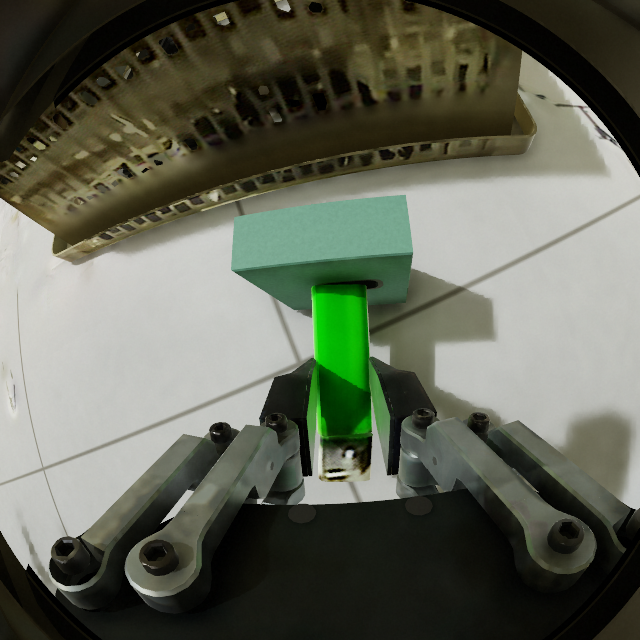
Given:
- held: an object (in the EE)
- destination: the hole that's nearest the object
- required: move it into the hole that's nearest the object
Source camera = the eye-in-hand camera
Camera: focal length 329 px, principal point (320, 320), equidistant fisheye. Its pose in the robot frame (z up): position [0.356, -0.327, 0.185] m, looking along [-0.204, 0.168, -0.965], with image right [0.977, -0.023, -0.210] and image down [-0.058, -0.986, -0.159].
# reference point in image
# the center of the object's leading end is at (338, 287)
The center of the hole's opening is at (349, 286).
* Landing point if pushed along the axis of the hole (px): (338, 282)
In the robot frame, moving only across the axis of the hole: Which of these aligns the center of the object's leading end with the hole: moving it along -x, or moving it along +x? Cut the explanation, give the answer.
+x
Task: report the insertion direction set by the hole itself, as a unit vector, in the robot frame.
[0.00, 1.00, 0.00]
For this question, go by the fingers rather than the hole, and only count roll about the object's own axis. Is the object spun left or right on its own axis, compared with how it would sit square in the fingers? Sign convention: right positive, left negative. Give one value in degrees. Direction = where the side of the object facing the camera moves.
8
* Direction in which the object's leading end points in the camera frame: [-0.03, -1.00, 0.07]
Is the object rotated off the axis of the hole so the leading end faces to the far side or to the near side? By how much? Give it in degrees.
Near side, 6°
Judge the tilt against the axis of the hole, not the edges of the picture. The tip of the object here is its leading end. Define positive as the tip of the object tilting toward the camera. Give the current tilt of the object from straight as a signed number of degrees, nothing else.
6
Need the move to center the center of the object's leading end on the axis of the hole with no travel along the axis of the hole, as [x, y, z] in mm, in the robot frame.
[3.9, 0.0, -6.9]
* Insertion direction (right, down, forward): [-0.02, -0.99, 0.17]
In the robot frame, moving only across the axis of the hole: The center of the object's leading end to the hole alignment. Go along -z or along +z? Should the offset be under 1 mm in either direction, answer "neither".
-z
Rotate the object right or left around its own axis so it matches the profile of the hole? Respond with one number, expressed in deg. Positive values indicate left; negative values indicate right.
18
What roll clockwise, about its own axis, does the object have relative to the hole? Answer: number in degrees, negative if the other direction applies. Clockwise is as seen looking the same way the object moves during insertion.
18
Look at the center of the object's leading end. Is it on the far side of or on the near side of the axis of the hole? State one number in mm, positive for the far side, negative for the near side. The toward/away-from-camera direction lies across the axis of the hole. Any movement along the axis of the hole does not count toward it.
-6
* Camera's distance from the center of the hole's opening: 14.6 cm
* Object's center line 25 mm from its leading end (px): (341, 346)
